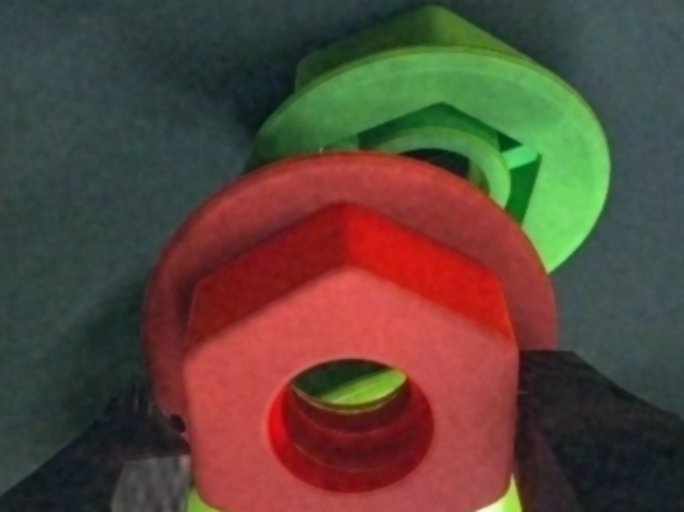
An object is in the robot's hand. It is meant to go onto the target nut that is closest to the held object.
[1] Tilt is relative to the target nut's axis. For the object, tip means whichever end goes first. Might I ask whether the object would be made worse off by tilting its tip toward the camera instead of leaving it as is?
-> No

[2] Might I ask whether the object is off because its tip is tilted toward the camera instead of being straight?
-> No

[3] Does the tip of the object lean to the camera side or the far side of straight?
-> It leans to the far side, by 20°.

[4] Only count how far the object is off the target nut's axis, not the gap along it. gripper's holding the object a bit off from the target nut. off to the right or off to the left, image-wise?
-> to the left
